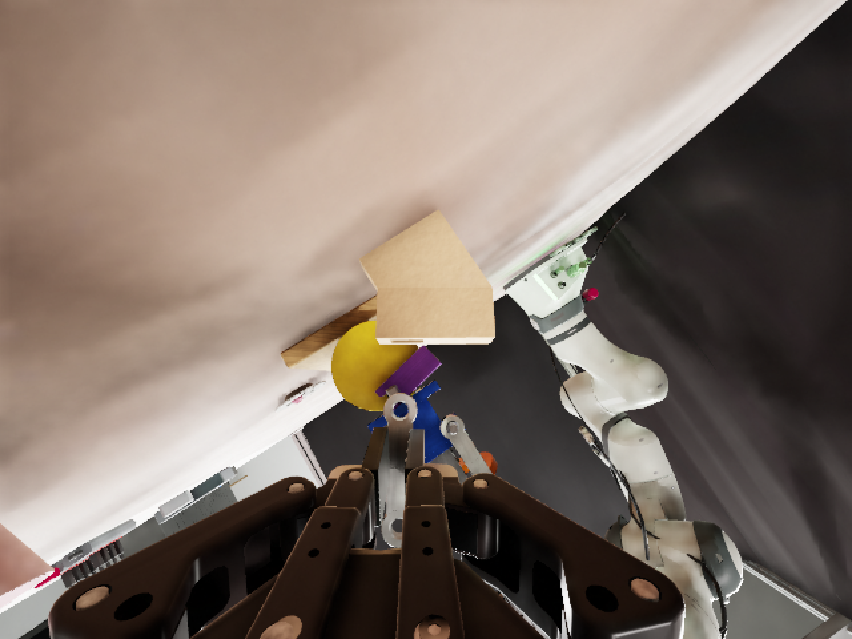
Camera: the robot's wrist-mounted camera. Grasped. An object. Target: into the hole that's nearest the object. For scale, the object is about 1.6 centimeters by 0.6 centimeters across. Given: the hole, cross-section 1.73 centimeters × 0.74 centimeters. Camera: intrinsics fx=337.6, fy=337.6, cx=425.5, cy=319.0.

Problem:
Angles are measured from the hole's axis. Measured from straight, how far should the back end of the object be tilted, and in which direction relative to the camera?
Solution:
6°, toward the camera

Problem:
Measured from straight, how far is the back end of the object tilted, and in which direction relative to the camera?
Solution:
6°, away from the camera

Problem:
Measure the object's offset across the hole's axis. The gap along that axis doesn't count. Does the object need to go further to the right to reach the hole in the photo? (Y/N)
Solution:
Y
